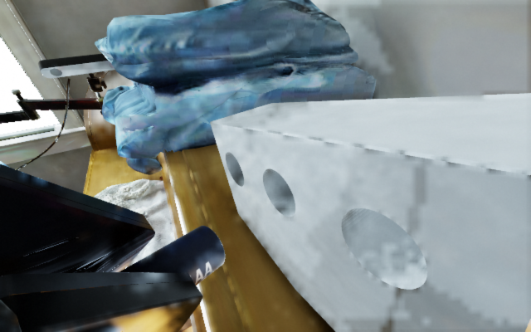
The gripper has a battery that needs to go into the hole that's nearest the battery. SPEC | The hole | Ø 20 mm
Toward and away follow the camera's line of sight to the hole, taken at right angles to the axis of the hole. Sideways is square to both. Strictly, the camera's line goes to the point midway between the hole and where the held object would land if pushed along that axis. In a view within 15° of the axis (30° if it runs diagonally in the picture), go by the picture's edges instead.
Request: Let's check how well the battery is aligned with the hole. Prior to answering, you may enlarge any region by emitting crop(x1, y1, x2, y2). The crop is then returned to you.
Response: crop(110, 110, 330, 330)
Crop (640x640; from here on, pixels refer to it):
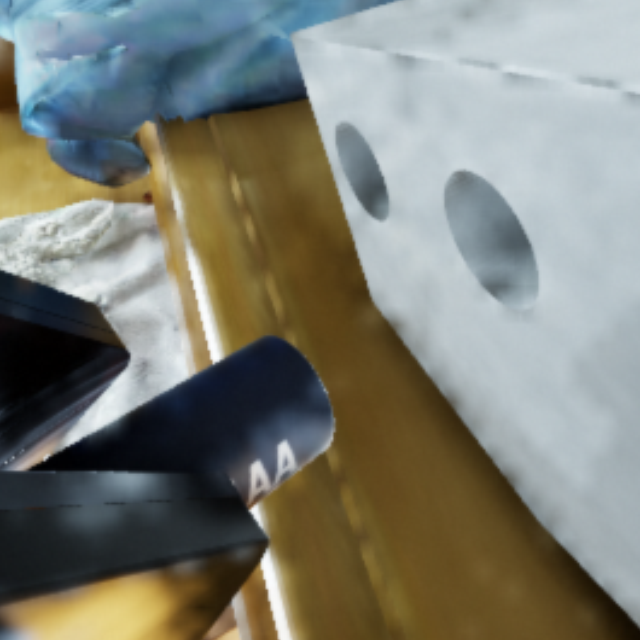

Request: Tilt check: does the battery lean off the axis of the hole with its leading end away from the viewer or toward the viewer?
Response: away

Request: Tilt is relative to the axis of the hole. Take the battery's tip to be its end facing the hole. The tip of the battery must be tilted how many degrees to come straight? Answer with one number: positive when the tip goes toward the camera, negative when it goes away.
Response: +21°

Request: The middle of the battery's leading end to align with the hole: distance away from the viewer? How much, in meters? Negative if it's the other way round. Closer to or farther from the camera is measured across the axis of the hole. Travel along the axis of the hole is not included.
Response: -0.002

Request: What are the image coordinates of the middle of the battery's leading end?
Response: [294, 390]

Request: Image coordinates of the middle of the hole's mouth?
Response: [487, 240]

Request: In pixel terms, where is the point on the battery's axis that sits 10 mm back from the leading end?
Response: [214, 445]

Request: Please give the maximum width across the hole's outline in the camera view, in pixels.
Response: 155

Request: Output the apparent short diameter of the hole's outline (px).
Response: 68

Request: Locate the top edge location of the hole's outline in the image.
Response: [450, 174]

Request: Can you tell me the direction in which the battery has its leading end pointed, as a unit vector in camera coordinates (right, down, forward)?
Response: [0.62, -0.27, 0.73]

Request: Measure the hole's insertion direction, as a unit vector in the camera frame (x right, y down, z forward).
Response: [0.82, -0.37, 0.44]

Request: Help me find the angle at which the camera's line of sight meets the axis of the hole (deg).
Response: 64

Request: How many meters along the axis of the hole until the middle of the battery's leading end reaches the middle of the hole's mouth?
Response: 0.029 m

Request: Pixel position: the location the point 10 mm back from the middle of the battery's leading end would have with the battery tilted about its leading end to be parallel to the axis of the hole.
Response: [206, 441]

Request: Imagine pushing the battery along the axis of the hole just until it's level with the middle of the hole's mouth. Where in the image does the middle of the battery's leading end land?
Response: [498, 273]
